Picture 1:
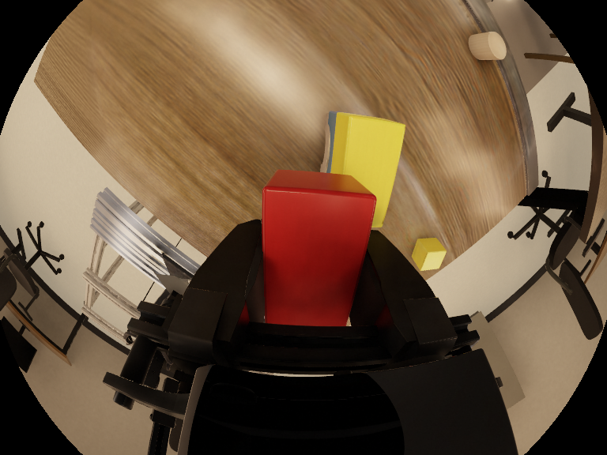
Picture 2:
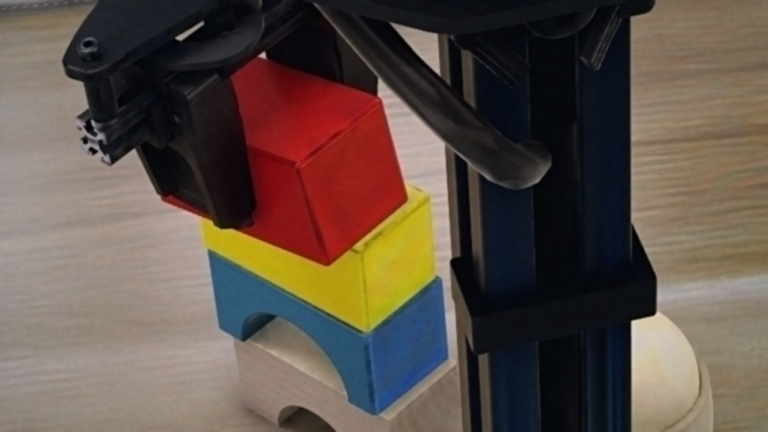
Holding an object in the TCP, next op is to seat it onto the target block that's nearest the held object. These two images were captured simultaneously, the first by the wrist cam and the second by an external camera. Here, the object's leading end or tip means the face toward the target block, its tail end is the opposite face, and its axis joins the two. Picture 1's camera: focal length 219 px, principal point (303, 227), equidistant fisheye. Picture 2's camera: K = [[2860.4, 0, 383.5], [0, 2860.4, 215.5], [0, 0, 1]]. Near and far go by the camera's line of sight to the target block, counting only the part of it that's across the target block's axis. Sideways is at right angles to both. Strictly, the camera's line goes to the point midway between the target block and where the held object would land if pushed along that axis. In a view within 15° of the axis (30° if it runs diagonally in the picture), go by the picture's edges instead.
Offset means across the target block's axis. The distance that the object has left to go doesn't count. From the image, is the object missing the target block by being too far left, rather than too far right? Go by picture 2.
Yes
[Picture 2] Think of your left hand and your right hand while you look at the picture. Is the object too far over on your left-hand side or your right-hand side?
It's too far over on the left-hand side.
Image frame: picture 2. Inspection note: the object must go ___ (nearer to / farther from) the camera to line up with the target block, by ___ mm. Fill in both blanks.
Farther from, 38.0 mm
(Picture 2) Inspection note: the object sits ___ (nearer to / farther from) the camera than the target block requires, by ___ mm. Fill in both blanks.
Nearer to, 38.0 mm
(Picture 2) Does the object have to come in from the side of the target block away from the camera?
No
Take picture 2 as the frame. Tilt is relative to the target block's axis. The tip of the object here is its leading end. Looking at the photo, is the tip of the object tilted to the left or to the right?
To the right.
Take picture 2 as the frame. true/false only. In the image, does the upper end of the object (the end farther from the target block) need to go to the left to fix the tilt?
false
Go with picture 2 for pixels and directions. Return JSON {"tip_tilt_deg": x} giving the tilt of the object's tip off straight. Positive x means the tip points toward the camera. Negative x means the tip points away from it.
{"tip_tilt_deg": 5}
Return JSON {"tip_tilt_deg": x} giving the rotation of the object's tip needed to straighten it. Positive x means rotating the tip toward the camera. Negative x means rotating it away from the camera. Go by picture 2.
{"tip_tilt_deg": -5}
